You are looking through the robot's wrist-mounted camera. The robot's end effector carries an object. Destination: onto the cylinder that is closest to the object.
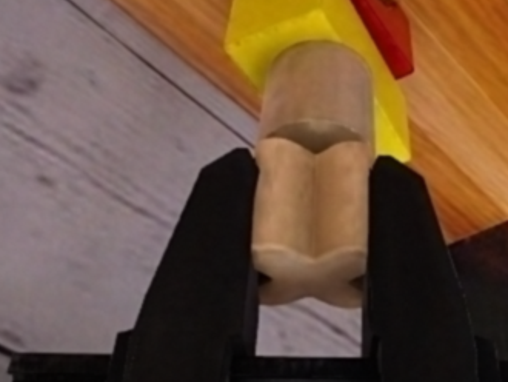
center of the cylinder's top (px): (315, 164)
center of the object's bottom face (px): (314, 174)
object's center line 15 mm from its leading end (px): (311, 235)
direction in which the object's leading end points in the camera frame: [0.01, -0.74, 0.67]
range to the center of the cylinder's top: 15.4 cm
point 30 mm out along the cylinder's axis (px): (308, 277)

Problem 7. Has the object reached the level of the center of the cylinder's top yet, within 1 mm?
no
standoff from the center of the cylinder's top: 6 mm
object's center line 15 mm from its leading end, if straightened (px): (310, 230)
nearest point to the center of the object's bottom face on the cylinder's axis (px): (314, 183)

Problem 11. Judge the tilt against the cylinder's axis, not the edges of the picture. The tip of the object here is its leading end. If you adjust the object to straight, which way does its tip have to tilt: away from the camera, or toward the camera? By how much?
Away from the camera, 7 degrees

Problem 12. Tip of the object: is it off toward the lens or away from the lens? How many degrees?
Toward the lens, 7°

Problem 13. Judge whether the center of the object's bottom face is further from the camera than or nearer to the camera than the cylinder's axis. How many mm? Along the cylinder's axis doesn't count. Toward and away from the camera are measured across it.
3 mm nearer
